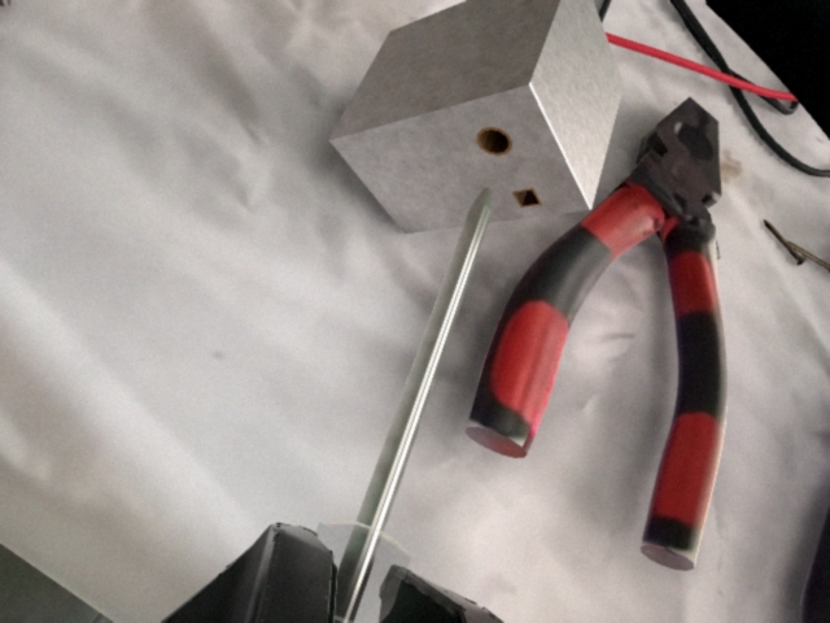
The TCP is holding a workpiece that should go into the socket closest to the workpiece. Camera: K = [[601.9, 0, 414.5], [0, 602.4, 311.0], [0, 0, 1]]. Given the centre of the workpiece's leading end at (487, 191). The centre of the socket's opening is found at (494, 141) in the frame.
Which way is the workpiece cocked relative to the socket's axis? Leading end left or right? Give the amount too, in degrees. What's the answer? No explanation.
0.9° left
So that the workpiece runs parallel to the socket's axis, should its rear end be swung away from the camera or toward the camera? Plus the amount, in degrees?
0.2° away
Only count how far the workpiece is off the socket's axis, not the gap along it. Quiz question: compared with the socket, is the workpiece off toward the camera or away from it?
Toward it
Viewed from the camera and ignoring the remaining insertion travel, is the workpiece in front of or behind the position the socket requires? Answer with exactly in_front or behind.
in_front
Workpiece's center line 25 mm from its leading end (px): (455, 282)
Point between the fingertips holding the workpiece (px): (348, 561)
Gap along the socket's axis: 17.3 mm
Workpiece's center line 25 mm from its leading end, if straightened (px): (453, 282)
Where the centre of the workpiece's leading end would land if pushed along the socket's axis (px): (507, 137)
